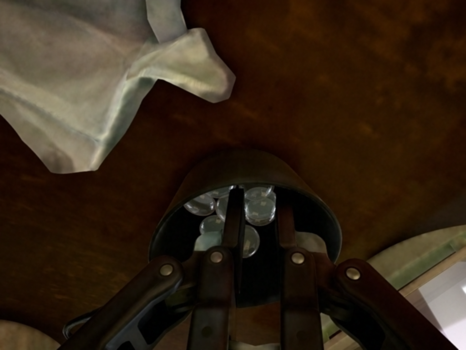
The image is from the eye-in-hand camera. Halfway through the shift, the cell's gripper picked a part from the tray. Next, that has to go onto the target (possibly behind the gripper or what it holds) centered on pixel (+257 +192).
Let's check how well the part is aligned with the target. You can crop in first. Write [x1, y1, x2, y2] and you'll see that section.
[220, 160, 320, 260]
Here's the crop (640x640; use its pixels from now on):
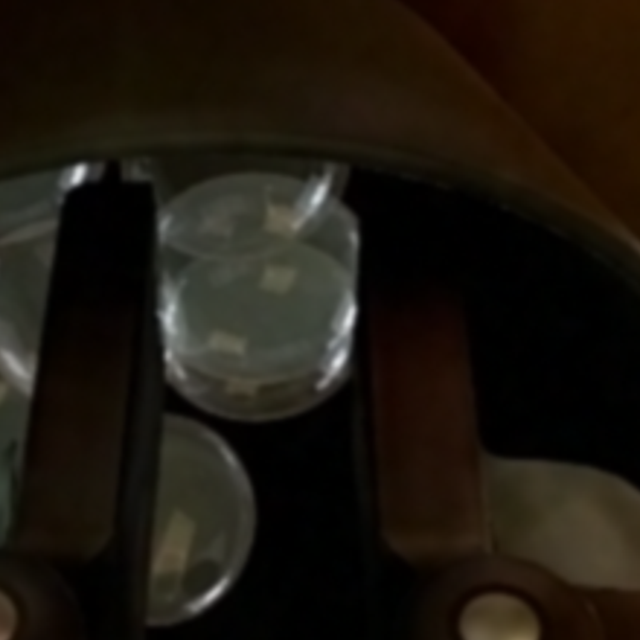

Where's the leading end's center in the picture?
(256, 251)

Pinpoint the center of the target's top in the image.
(243, 205)

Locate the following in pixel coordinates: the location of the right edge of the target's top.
(313, 193)

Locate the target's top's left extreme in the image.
(173, 217)

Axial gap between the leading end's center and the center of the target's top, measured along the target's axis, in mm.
5.3 mm

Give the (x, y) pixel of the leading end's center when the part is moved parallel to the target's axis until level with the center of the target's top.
(248, 209)

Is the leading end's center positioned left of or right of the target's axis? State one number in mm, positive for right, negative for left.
0.4

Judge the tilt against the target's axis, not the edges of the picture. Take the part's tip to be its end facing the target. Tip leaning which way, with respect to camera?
Away from the camera.

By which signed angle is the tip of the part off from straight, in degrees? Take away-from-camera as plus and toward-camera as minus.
+2°

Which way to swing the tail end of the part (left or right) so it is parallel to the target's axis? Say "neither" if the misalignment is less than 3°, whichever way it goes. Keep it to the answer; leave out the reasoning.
Right

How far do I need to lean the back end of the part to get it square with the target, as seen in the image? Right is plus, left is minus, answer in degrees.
8°

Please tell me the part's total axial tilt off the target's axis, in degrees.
8°
